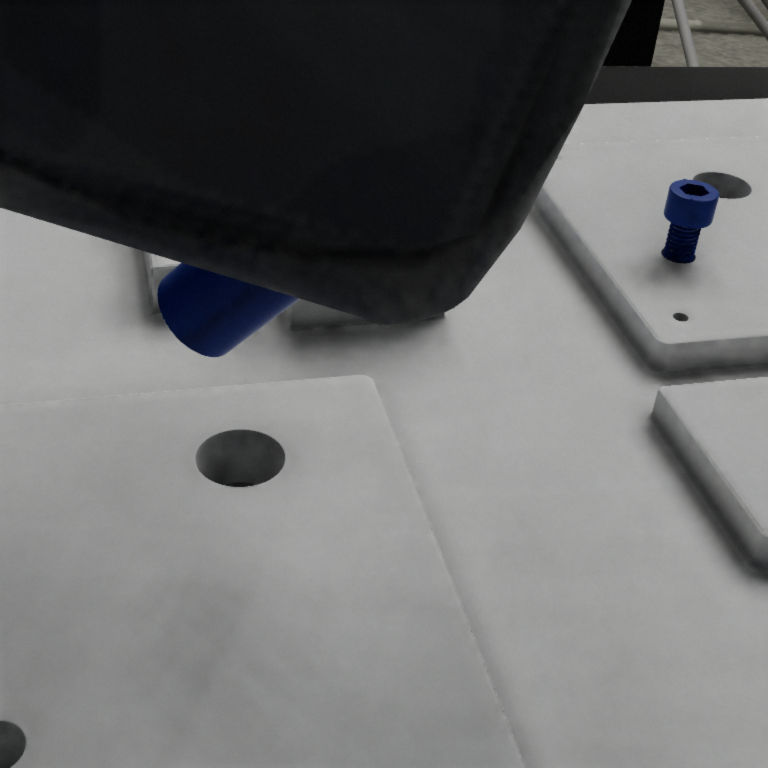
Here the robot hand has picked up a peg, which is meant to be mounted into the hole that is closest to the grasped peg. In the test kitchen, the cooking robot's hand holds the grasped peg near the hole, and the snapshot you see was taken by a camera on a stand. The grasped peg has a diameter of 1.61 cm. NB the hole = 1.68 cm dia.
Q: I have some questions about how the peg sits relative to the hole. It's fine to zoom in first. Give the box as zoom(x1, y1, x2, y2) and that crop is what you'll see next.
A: zoom(0, 210, 470, 680)
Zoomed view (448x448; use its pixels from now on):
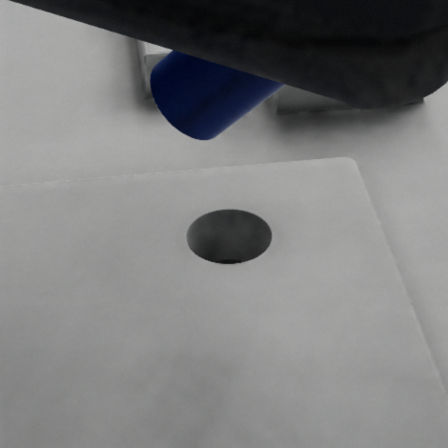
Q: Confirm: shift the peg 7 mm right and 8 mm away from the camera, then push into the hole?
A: Not yet. Swing the peg's upper end 40° left and 17° away from the camera, pivoting on its lower end. Then make that move, and guide it straight in.
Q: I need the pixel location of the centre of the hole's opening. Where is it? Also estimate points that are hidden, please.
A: (229, 235)
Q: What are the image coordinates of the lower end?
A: (185, 100)
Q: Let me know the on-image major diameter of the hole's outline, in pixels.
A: 85 px
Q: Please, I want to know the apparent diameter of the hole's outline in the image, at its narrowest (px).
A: 54 px
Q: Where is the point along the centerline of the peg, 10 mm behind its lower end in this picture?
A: (223, 71)
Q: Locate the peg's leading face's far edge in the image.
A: (192, 70)
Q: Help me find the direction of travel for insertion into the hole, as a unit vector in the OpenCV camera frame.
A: [-0.07, 0.81, 0.59]
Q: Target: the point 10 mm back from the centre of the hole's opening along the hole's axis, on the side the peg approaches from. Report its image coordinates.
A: (228, 195)
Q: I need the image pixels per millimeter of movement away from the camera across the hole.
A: 3.2
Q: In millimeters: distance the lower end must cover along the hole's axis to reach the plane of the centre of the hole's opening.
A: 37 mm
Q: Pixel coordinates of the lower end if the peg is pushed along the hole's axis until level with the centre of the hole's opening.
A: (191, 262)
